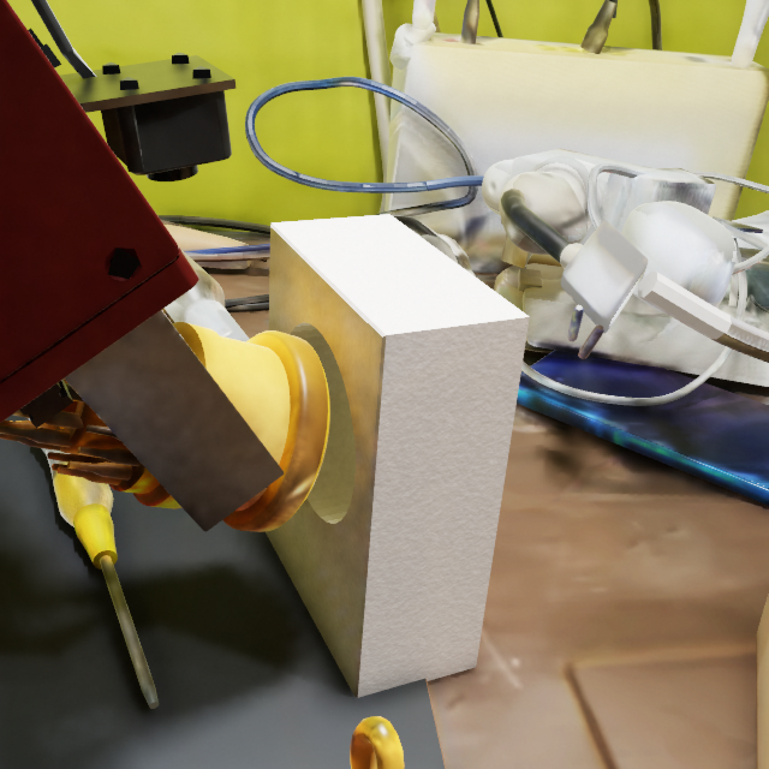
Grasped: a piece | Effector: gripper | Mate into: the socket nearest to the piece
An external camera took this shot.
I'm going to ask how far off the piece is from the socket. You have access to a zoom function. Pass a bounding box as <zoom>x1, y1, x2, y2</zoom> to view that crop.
<zoom>0, 190, 390, 580</zoom>
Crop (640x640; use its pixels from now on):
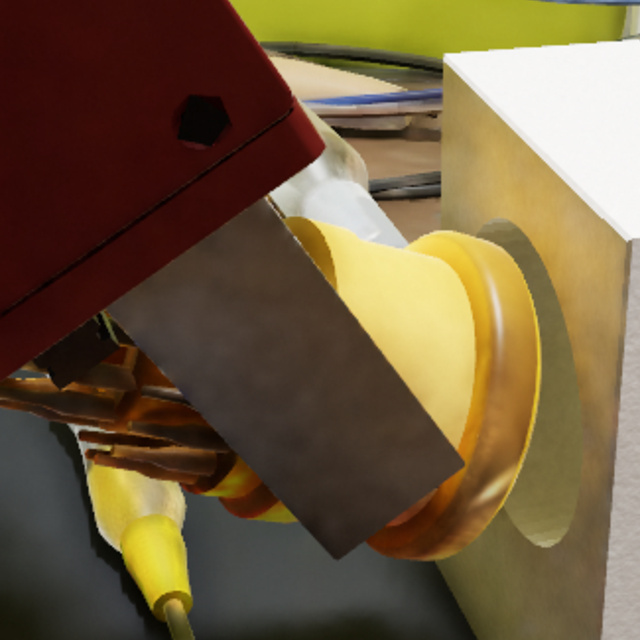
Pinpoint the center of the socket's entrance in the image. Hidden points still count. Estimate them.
[516, 382]
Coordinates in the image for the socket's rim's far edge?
[468, 390]
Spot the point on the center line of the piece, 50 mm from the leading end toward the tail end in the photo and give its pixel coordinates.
[182, 350]
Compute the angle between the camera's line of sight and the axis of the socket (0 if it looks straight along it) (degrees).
71 degrees
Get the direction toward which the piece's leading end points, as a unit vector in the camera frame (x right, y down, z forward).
[0.79, 0.18, 0.58]
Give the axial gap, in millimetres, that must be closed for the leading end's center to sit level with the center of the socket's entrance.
11.5 mm
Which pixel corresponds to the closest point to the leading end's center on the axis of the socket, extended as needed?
[455, 392]
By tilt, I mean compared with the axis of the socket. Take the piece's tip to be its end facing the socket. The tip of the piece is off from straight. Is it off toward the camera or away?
away
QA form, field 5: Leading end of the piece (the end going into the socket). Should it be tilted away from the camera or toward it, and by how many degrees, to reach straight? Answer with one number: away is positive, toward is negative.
-15°
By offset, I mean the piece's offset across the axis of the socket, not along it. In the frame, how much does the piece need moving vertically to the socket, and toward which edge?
1.2 mm, toward the top edge
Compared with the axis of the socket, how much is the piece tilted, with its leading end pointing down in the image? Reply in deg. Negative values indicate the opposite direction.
17
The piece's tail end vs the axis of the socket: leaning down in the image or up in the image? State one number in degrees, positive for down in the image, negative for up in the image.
-17
